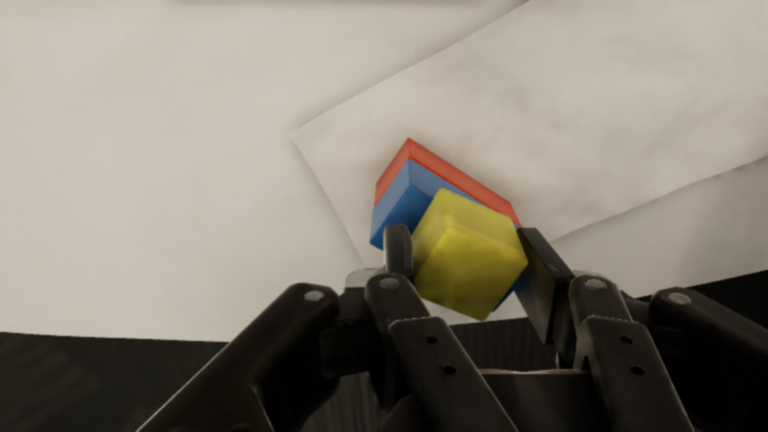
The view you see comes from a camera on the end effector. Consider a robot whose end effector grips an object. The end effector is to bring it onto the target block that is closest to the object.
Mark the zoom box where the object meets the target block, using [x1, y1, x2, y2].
[310, 60, 640, 390]
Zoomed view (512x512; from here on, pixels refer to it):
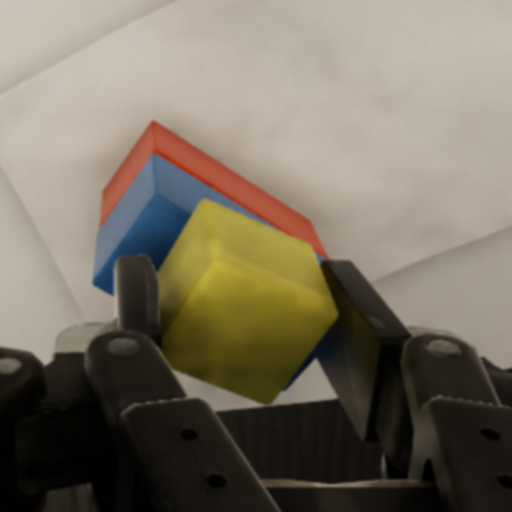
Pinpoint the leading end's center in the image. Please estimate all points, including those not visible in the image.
[228, 266]
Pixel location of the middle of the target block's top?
[224, 300]
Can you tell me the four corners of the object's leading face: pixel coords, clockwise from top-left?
[202, 194], [313, 243], [251, 331], [146, 288]
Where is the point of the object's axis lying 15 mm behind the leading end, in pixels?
[236, 303]
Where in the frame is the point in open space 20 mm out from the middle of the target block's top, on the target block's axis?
[234, 347]
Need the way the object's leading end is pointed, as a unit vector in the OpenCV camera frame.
[0.01, -0.50, 0.86]
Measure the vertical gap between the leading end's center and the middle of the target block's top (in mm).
2.4
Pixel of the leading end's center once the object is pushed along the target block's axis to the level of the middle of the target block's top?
[227, 261]
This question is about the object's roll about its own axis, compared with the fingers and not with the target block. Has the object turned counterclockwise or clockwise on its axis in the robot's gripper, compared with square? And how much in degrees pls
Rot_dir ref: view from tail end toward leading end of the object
24° clockwise
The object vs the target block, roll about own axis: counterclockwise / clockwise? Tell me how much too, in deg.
7° counterclockwise
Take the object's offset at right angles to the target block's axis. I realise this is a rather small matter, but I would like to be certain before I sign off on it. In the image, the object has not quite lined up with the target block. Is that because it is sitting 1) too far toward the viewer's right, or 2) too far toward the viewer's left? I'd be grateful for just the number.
1
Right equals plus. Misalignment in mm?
2.6 mm
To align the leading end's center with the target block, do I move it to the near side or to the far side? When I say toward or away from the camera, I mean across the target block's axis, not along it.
Far side
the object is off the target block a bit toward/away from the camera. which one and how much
toward, 10.3 mm
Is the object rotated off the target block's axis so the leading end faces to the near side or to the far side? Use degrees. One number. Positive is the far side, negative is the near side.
-4
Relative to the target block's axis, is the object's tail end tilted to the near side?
No
